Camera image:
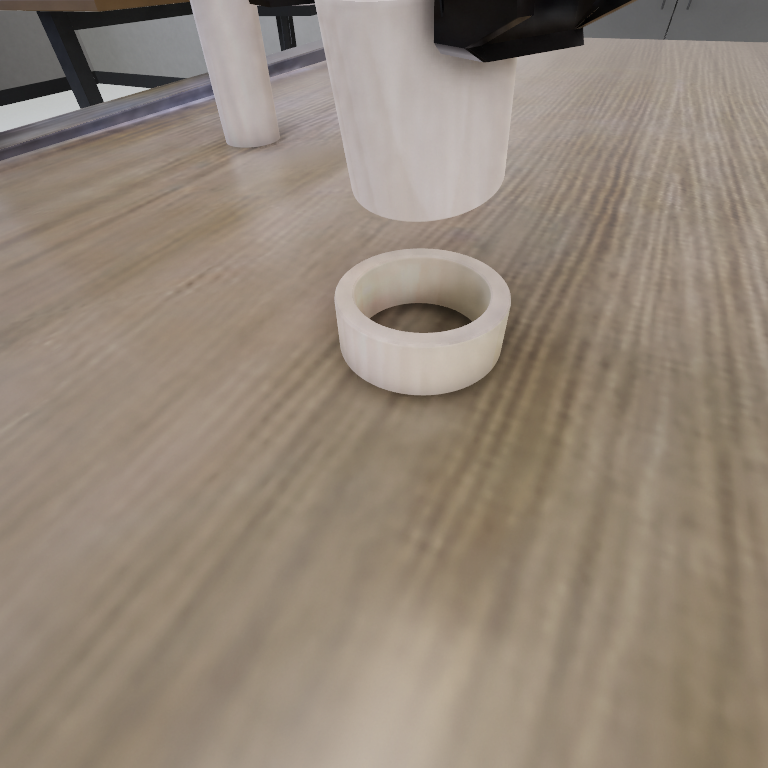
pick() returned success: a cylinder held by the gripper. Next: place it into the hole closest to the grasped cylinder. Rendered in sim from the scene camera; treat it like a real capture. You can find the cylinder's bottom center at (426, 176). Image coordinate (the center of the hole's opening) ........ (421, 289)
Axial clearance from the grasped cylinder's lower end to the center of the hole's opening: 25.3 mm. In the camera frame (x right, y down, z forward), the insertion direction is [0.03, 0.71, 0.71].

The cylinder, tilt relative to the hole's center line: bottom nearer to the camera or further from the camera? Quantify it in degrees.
Further, 11°

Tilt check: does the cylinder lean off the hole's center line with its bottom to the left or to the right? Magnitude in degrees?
Right, 5°

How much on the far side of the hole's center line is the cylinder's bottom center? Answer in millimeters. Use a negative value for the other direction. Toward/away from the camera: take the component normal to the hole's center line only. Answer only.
-0.6

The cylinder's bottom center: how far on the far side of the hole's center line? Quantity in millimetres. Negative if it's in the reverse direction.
-0.6

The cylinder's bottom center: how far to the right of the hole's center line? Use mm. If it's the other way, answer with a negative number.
0.0

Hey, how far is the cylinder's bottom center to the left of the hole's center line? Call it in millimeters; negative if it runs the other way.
0.0
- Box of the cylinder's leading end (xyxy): [352, 137, 504, 222]
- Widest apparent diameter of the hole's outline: 138 px
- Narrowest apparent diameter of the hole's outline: 75 px
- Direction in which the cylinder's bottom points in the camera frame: [0.12, 0.57, 0.82]
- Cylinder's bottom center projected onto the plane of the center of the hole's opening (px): (421, 290)
